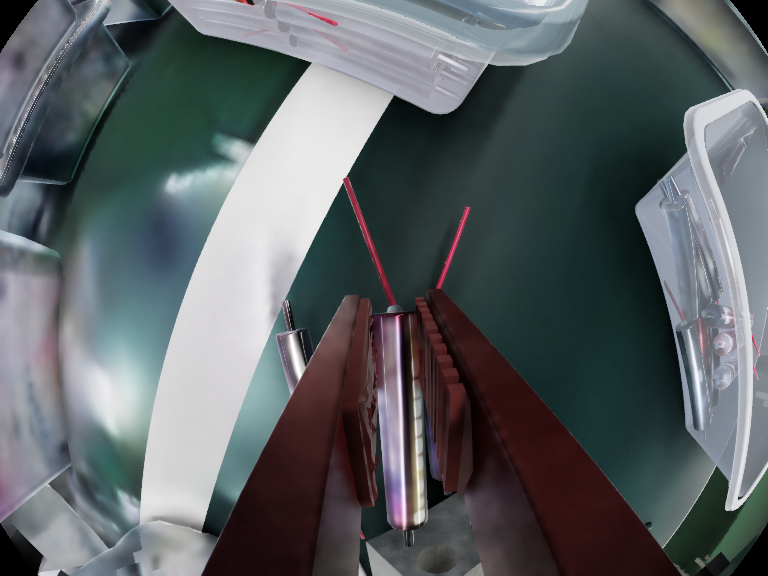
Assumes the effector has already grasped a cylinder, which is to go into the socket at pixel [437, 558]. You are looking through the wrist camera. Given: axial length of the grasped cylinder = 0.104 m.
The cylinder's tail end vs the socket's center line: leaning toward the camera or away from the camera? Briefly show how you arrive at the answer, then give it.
If it were straight, the cylinder would be seen about 43° from end-on
It's seen about 47° from end-on
Its tail end leans 47 - 43 = 4° away from the camera, so its leading end points toward the camera
Answer: Away
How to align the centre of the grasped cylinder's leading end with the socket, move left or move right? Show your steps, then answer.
Leading end at [409, 544], socket at [437, 558]
Gap along the axis ≈ 5.5 mm
Pushed straight in, it lands at [410, 555]
Its miss has a component of 27.5 px left
Scale that way ≈ 3.33 px/mm
Offset = 27.5 / 3.33 = 8.3 mm
Answer: Right
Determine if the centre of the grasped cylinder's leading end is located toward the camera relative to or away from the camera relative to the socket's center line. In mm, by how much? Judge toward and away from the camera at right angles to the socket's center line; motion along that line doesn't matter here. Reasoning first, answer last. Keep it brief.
Leading end at [409, 544], socket at [437, 558]
Gap along the axis ≈ 5.5 mm
Pushed straight in, it lands at [410, 555]
Its miss has a component of 5.4 px away from the camera
Scale that way ≈ 2.23 px/mm
Offset = 5.4 / 2.23 = 2.4 mm
Answer: Away, 2.4 mm
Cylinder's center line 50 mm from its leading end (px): [399, 393]
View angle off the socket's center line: 40°
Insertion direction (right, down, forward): [0.09, 1.00, -0.01]
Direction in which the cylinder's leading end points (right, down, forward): [0.07, 0.99, -0.08]
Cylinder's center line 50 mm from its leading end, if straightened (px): [395, 398]
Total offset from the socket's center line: 8.6 mm
